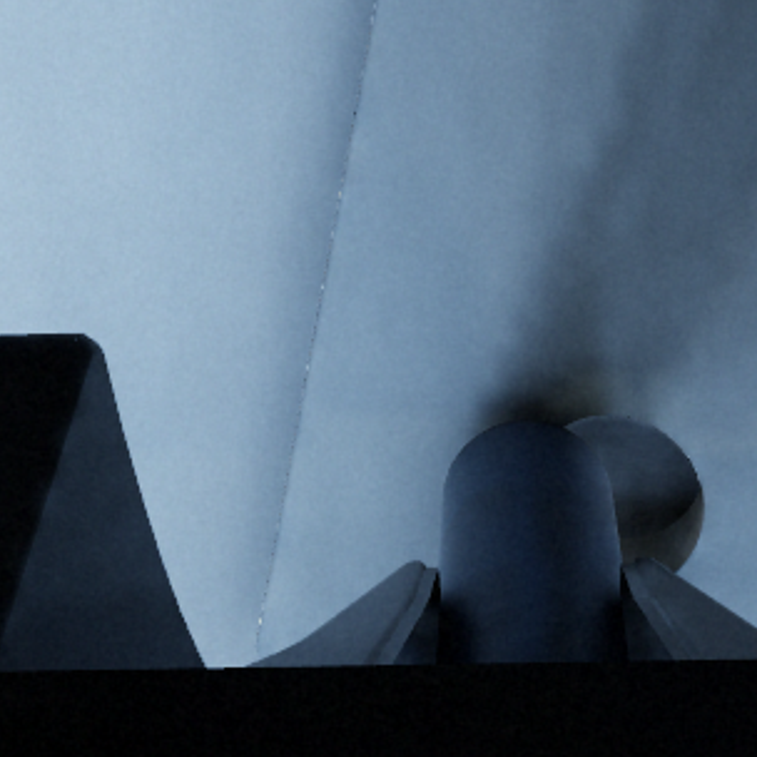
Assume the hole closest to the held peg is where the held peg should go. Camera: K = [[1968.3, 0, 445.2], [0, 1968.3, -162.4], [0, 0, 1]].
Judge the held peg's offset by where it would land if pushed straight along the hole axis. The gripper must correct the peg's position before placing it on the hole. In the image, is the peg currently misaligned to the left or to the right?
To the left

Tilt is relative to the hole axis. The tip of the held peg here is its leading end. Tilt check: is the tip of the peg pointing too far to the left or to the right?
left
